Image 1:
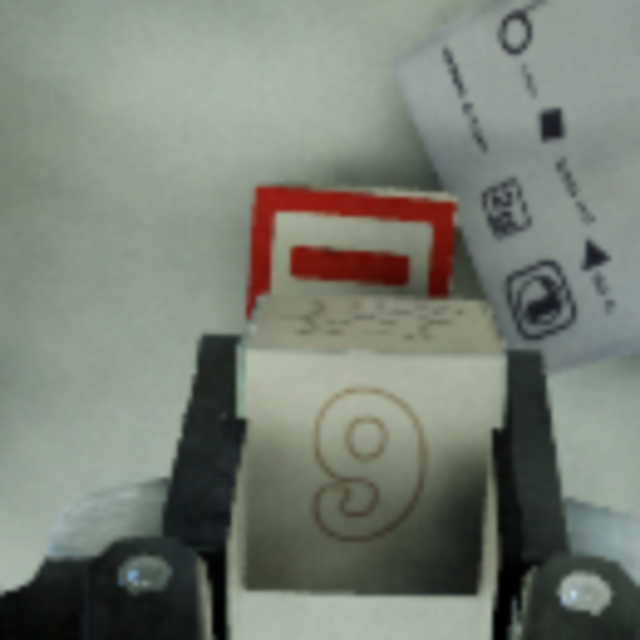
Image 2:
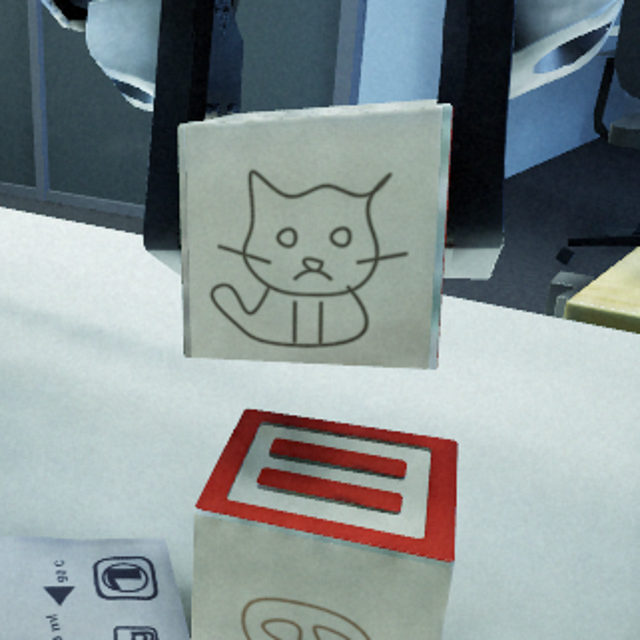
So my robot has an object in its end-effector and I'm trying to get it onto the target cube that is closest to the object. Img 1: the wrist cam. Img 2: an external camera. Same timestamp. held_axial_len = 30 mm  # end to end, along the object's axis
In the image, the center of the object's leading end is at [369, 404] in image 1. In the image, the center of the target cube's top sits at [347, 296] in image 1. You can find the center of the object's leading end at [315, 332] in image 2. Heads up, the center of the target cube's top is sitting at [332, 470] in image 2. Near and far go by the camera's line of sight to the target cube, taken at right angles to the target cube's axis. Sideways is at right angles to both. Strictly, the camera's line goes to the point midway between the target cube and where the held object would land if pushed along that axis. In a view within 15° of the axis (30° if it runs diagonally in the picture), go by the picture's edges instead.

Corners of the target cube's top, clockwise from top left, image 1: [253, 184], [457, 199], [442, 406], [240, 389]
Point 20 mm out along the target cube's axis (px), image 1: [334, 313]
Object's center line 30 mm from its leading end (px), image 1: [369, 477]
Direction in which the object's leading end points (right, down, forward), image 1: [-0.05, -0.13, 0.99]
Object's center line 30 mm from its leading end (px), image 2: [318, 111]
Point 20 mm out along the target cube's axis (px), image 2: [346, 328]
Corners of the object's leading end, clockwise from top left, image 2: [227, 305], [434, 309], [437, 371], [183, 358]
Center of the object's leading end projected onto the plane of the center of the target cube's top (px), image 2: [308, 422]
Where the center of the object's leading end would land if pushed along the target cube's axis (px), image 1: [375, 386]
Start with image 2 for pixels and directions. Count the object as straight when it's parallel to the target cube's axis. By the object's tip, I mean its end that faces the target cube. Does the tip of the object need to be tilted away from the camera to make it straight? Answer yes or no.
yes
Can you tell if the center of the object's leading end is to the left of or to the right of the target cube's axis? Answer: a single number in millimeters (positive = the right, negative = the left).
-4
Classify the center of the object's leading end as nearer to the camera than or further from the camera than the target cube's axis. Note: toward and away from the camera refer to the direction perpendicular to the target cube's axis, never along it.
Further
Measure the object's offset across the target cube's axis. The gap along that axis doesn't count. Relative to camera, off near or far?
Far
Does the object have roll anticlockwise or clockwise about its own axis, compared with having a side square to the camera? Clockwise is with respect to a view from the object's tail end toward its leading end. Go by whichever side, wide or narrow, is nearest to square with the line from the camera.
Clockwise
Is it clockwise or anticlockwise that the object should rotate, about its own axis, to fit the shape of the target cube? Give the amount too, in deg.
Clockwise, 2°
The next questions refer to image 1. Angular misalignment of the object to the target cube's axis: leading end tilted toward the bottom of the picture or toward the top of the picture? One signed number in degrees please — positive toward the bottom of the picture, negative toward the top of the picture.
-5
